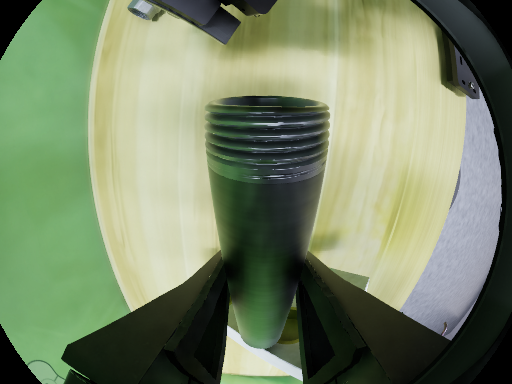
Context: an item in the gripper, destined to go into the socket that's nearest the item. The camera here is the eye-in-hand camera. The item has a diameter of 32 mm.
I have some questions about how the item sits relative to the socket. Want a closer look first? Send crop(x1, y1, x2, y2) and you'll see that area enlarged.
crop(140, 134, 390, 384)
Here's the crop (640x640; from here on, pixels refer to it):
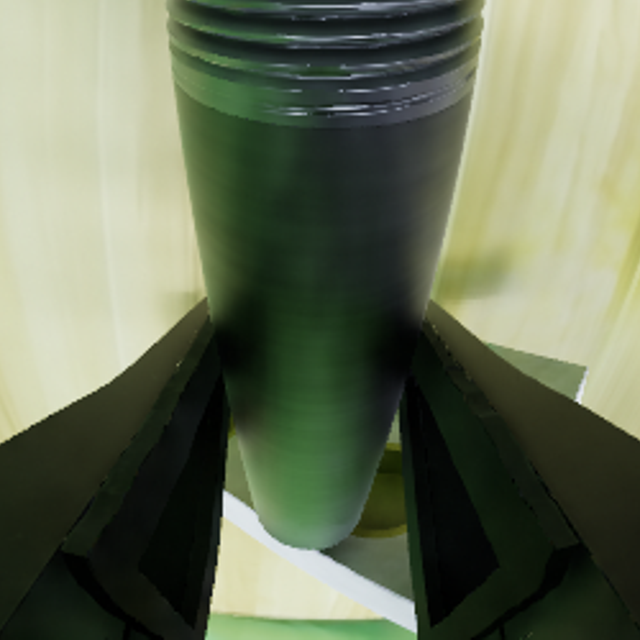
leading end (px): [308, 501]
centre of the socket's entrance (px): [379, 487]
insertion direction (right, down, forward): [0.14, 0.95, 0.29]
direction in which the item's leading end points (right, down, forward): [0.00, 0.85, 0.53]
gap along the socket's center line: 6.3 mm
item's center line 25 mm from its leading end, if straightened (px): [296, 453]
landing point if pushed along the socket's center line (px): [311, 512]

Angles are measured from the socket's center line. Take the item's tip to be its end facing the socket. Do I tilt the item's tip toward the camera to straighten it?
Yes.

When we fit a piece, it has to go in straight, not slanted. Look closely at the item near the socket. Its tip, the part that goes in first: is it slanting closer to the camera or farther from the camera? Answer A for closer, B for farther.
B

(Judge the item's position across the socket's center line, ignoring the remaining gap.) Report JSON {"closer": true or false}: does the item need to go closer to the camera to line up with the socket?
{"closer": false}

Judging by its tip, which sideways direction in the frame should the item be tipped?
Right

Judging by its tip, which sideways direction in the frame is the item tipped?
Left
